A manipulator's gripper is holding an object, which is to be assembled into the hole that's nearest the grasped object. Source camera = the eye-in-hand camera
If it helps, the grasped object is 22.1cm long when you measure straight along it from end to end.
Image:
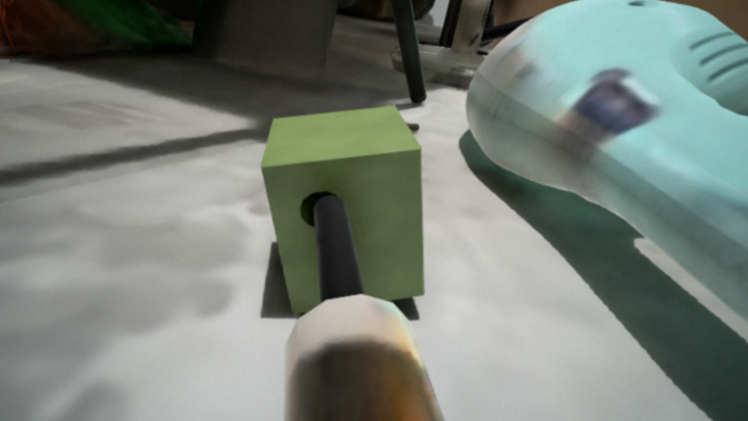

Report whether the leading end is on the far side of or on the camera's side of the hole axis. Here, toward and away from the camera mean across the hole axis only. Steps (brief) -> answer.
Leading end at [330, 207], hole at [321, 209]
Gap along the axis ≈ 6.3 mm
Pushed straight in, it lands at [329, 194]
Its miss has a component of 14.8 px towards the camera
Scale that way ≈ 3.92 px/mm
Offset = 14.8 / 3.92 = 3.8 mm
So: Camera's side
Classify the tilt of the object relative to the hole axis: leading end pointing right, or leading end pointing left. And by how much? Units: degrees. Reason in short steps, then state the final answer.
Leading end at [330, 207]
30 mm back along its center line: [335, 300]
If it were straight, that would be at [337, 299]
The difference has a component of 1.8 px left
At about 6.62 px/mm, that's 1.8 / 6.62 = 0.3 mm
Its rear end leans asin(0.3 / 30) = 1° that way, so its leading end points right
So: 1° right
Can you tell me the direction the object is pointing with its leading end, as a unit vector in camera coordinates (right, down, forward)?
[-0.12, -0.47, 0.87]
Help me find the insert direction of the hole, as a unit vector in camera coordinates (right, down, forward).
[-0.13, -0.47, 0.87]
